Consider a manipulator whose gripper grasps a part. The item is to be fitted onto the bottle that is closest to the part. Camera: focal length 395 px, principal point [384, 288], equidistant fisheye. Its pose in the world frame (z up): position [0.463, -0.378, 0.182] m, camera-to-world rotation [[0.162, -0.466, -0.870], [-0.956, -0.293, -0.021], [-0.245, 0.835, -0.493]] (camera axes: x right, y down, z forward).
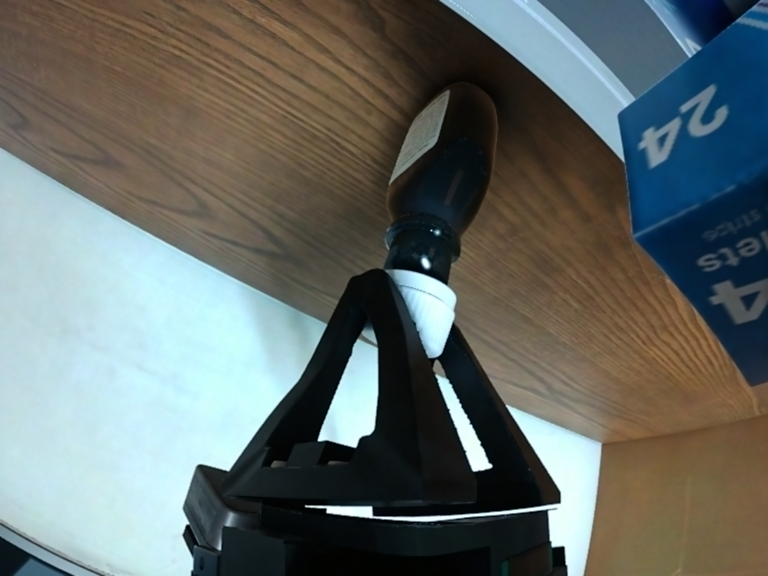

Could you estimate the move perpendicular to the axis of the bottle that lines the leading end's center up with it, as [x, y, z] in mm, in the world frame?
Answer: [-0.5, 1.6, 0.0]

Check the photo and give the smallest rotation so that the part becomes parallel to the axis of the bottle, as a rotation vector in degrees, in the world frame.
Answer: [2, 10, 0]

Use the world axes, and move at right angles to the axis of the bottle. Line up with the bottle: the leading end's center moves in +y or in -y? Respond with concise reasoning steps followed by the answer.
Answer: Move right ≈ -1.6 mm, along [0.11, -0.99, 0.00]
Move away from the camera ≈ 0.3 mm, along [-0.99, -0.11, 0.00]
y: -1.6 × -0.99 + 0.3 × -0.11 = 1.6 mm
=> +y

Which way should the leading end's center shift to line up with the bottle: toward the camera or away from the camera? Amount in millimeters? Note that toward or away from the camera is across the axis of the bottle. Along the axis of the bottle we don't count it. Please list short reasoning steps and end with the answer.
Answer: Leading end at [417, 288], bottle at [414, 279]
Gap along the axis ≈ 3.5 mm
Pushed straight on, it lands at [419, 280]
Its miss has a component of 0.5 px toward the camera
Scale that way ≈ 1.47 px/mm
Offset = 0.5 / 1.47 = 0.3 mm
=> Away, 0.3 mm

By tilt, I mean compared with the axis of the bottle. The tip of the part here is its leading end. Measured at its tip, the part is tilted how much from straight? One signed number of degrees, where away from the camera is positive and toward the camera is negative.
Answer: -10°

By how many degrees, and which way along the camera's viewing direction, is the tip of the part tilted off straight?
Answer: 10° toward the camera

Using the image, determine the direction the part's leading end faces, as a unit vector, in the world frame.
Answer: [0.18, -0.04, -0.98]

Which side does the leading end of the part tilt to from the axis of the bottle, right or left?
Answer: Right

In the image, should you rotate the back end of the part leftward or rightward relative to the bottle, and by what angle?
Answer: Rightward, 3°
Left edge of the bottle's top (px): [381, 271]
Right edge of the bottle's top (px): [447, 287]
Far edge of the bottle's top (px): [410, 295]
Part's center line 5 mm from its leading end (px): [413, 301]
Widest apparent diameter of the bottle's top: 66 px
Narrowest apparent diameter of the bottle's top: 35 px
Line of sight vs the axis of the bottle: 58°
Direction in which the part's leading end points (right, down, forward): [0.31, -0.89, 0.33]
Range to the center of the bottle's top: 14.2 cm
